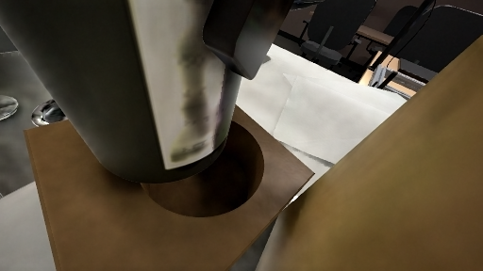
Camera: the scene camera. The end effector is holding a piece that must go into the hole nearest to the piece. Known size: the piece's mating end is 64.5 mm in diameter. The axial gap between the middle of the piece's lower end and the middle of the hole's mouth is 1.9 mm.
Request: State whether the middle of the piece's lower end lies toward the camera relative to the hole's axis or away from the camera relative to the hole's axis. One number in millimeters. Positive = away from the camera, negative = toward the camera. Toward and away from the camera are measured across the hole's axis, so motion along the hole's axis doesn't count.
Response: 13.8
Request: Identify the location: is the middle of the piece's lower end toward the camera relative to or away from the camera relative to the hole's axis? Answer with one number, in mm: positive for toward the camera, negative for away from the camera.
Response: -13.8
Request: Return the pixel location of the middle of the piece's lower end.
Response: (168, 132)
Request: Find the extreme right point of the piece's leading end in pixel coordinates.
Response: (225, 132)
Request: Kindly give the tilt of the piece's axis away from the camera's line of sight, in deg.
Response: 43.3 degrees
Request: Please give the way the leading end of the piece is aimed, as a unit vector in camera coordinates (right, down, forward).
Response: [-0.22, 0.67, 0.71]
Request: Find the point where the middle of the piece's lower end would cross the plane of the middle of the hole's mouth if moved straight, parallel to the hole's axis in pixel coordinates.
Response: (169, 134)
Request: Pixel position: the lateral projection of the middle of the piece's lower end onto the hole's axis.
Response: (207, 151)
